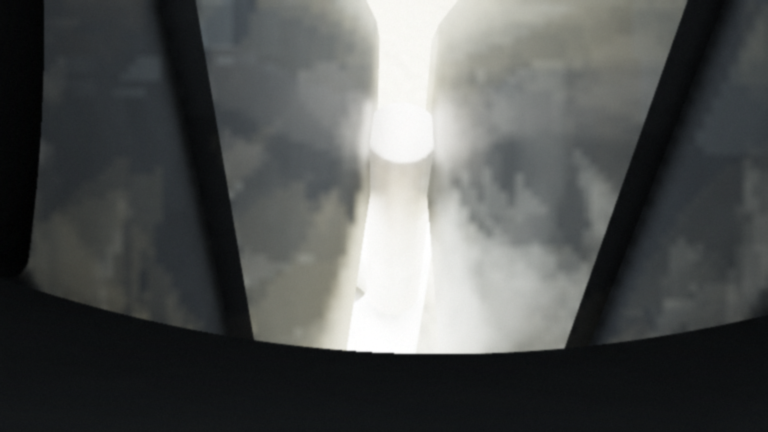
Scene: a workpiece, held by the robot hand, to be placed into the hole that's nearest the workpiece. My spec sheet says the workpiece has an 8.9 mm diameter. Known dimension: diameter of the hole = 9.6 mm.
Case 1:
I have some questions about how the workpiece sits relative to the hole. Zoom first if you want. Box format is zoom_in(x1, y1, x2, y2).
zoom_in(240, 160, 510, 430)
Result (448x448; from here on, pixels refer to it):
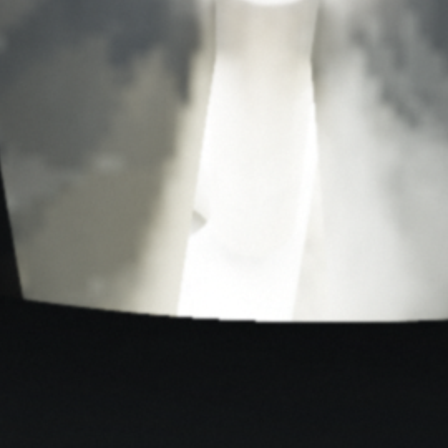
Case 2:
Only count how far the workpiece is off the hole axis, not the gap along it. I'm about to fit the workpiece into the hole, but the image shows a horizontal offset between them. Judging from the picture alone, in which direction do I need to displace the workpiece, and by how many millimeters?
Left, 8.8 mm.
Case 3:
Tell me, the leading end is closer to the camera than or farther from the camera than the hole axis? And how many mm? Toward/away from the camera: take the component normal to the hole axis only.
Closer, 4.2 mm
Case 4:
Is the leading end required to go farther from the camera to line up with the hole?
Yes
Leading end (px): (253, 217)
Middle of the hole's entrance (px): (169, 194)
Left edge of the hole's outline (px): (120, 195)
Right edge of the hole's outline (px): (217, 194)
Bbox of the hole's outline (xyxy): [120, 151, 217, 239]
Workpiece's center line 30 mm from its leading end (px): (261, 74)
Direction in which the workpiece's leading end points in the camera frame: [-0.01, 0.48, 0.88]
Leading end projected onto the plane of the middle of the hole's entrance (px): (252, 230)
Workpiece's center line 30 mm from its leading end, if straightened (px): (262, 78)
